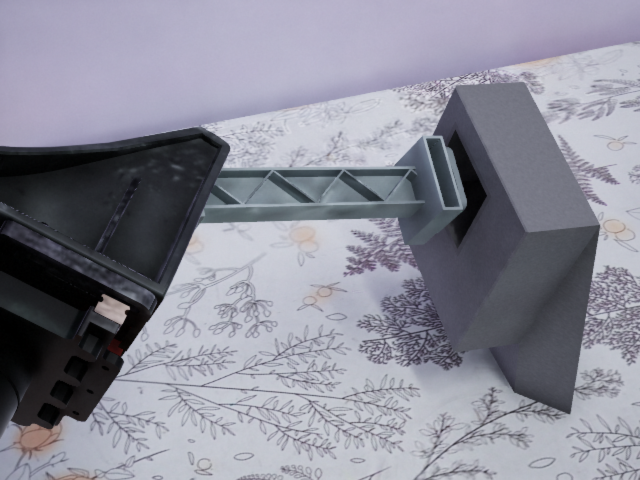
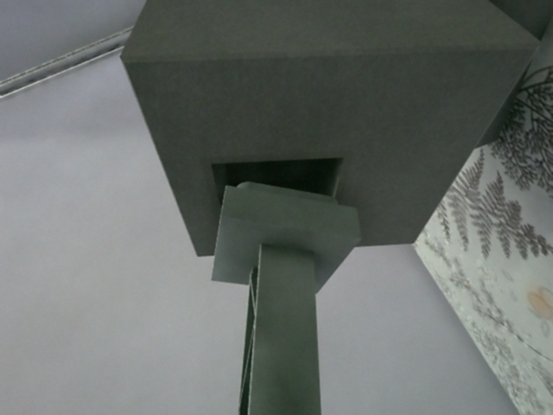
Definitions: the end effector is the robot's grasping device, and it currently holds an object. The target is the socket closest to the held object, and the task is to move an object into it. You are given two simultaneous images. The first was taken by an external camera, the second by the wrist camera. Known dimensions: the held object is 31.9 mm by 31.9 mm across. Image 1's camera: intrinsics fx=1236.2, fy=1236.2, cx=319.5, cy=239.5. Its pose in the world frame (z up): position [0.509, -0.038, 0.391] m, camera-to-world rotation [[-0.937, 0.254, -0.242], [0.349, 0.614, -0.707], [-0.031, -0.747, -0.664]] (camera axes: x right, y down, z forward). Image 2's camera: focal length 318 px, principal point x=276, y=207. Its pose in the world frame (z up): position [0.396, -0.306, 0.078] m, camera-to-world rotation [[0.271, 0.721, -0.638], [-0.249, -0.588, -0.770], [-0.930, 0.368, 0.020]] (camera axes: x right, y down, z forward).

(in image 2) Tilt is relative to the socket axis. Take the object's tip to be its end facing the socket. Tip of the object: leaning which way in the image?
Right
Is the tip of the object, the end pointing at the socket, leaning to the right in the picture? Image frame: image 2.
Yes
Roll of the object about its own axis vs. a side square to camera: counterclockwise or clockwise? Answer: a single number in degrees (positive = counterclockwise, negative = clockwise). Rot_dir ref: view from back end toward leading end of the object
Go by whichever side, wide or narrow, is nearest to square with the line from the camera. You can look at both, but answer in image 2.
-12
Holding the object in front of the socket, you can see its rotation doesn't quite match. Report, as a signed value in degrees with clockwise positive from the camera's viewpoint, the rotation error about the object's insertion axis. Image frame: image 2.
+13 degrees
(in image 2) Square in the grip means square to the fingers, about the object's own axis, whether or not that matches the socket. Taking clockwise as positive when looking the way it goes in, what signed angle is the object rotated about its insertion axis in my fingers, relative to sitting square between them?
2°
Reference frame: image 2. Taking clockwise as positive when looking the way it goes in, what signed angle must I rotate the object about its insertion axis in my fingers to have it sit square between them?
-2°
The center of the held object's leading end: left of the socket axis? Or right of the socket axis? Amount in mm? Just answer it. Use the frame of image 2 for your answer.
Left, 0.1 mm
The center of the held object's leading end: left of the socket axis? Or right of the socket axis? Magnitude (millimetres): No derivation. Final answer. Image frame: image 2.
Left, 0.1 mm
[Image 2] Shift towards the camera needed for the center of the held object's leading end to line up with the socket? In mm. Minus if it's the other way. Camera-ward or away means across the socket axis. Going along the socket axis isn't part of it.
0.0
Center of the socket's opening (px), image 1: x=456, y=189
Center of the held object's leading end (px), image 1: x=443, y=190
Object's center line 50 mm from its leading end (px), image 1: x=331, y=192
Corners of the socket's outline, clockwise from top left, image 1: x=455, y=129, x=487, y=195, x=457, y=249, x=428, y=184
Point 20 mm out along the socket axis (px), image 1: x=411, y=193
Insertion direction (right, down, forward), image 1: [0.92, -0.09, 0.38]
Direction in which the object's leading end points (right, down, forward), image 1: [0.89, -0.03, 0.45]
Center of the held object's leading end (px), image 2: x=278, y=218
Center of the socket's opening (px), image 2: x=277, y=202
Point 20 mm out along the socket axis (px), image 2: x=283, y=263
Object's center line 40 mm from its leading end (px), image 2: x=273, y=375
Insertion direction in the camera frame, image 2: [-0.07, -0.78, 0.62]
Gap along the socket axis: 5.8 mm
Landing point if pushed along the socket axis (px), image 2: x=277, y=202
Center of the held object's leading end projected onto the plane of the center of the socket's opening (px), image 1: x=456, y=189
